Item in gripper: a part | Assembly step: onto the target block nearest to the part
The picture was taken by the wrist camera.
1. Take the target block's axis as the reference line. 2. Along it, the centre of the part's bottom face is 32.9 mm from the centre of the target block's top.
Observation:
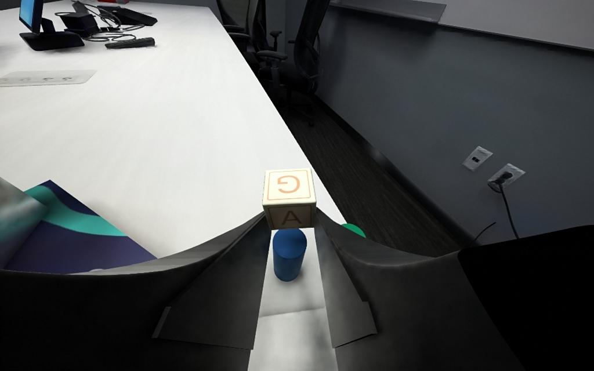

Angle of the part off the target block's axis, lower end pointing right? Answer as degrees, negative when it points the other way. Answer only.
6

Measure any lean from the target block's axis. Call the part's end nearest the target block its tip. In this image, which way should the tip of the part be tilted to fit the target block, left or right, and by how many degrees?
Left, 6 degrees

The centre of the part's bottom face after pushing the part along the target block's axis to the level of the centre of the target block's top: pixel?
[289, 234]

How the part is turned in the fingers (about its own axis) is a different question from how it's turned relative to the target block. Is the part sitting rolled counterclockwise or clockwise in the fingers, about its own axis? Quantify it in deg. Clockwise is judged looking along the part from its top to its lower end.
2° counterclockwise

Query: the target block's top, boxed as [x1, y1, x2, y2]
[272, 225, 307, 258]

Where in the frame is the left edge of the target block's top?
[272, 239]

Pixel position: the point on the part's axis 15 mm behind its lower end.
[290, 198]

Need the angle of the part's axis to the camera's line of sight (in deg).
34

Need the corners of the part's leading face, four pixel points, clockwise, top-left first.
[271, 198], [310, 195], [315, 228], [269, 231]

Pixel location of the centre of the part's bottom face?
[291, 212]

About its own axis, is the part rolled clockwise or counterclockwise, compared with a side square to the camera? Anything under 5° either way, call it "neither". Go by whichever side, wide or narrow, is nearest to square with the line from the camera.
neither

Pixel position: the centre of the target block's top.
[289, 241]

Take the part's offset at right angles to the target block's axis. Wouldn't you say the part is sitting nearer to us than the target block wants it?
No

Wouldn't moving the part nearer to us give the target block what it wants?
Yes
